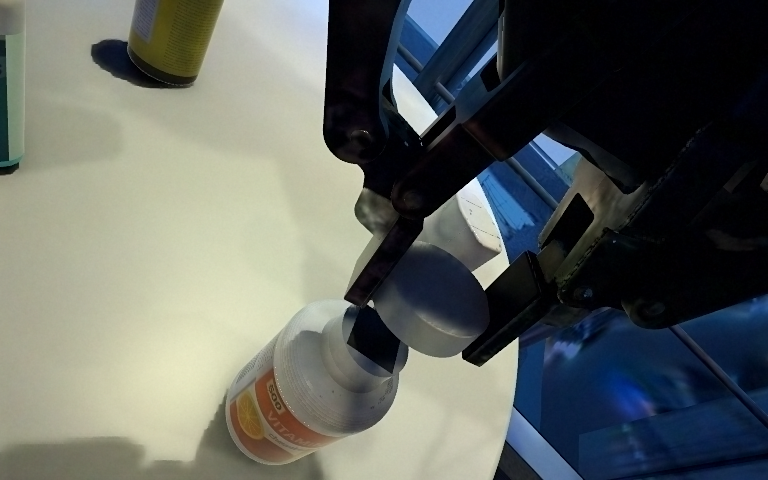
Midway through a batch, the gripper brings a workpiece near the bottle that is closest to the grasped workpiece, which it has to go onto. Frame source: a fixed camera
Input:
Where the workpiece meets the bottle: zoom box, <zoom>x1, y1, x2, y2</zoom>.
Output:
<zoom>300, 180, 490, 370</zoom>
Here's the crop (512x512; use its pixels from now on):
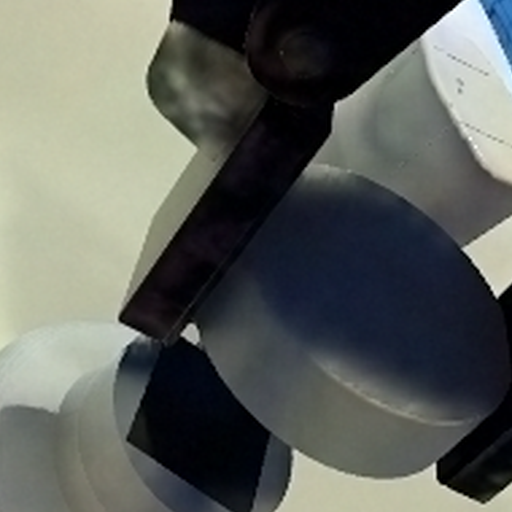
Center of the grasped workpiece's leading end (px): (329, 337)
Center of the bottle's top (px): (207, 421)
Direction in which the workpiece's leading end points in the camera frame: [-0.46, 0.69, 0.56]
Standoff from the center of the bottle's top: 25.1 mm
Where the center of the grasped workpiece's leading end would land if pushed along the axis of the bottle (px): (215, 416)
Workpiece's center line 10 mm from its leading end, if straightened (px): (382, 299)

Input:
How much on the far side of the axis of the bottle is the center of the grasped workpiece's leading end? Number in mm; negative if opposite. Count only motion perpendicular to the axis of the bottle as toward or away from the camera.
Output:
1.7

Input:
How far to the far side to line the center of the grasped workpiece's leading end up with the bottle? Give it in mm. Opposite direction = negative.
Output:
-1.7

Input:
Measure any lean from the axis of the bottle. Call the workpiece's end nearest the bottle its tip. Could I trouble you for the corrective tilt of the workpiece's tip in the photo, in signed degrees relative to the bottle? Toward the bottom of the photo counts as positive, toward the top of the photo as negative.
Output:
-10°

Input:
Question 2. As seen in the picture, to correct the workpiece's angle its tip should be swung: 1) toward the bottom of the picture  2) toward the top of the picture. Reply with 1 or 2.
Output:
2

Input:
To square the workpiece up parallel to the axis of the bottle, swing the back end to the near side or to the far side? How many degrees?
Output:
2 degrees to the far side
